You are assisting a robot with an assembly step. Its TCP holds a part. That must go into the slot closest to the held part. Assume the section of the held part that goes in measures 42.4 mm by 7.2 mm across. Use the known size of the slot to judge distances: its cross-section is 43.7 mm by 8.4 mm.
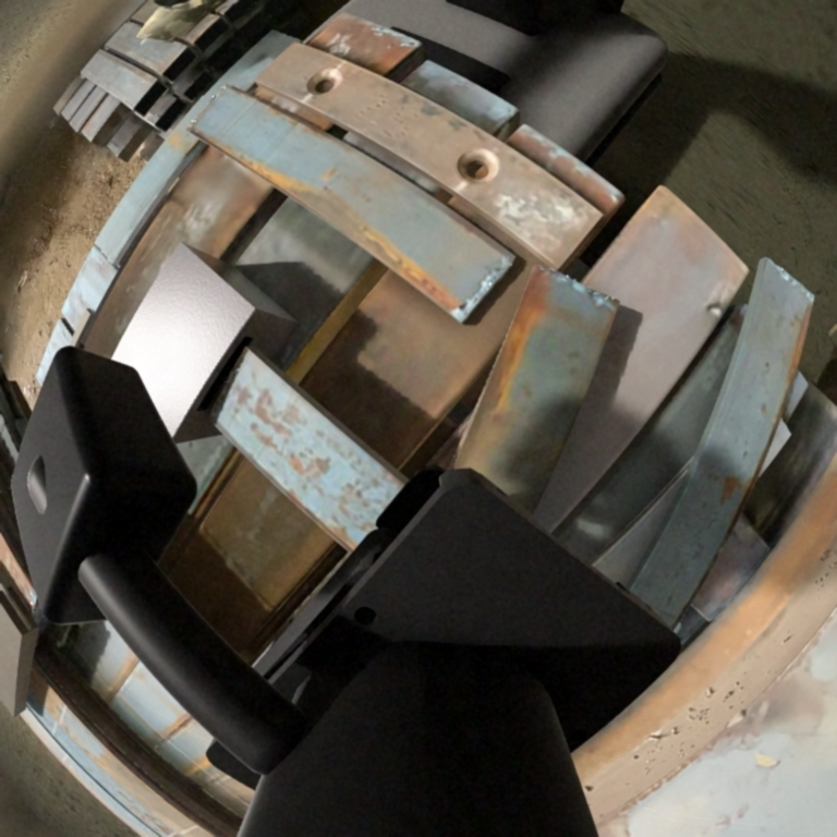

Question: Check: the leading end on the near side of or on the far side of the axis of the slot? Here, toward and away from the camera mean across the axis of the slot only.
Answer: far side
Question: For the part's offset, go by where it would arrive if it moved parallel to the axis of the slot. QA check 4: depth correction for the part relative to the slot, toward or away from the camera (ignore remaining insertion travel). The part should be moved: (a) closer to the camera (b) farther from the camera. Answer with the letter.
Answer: a
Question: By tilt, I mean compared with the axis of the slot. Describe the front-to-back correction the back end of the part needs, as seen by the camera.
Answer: Leaning away from the camera
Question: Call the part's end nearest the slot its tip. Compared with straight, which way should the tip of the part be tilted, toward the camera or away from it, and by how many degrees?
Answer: Toward the camera, 4.2°
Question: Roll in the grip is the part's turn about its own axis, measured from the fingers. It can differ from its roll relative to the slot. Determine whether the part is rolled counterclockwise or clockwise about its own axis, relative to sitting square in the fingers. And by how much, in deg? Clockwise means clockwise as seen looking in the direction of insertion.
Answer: counterclockwise, 11.2 degrees
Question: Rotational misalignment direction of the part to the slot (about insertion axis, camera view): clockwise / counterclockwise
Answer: counterclockwise
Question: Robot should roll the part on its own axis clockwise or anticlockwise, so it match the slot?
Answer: clockwise
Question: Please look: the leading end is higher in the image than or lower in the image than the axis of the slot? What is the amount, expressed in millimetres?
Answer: lower, 0.7 mm
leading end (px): (228, 382)
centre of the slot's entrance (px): (223, 374)
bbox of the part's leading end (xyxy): [206, 344, 252, 417]
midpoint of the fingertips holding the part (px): (424, 555)
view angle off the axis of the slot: 63.5 degrees
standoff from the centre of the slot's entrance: 2.7 mm
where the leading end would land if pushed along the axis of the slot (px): (224, 378)
